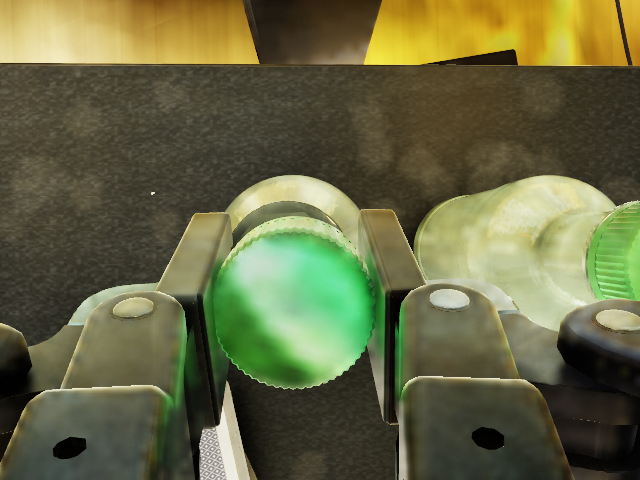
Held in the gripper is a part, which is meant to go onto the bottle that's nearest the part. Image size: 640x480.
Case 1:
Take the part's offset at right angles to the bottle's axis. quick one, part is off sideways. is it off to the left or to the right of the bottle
to the right
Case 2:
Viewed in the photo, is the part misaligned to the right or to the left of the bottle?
Right
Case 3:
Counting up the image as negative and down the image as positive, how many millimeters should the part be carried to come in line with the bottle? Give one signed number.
-3.7 mm
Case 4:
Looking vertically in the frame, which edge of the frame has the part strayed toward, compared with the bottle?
The bottom edge
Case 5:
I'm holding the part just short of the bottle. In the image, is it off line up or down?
down
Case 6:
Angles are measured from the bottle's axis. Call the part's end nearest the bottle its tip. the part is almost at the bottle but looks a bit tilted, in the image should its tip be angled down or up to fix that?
its tip should be angled down.
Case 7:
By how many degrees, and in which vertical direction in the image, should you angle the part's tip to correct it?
8° down
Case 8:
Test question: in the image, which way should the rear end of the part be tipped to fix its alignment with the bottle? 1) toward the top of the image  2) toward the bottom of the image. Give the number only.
1
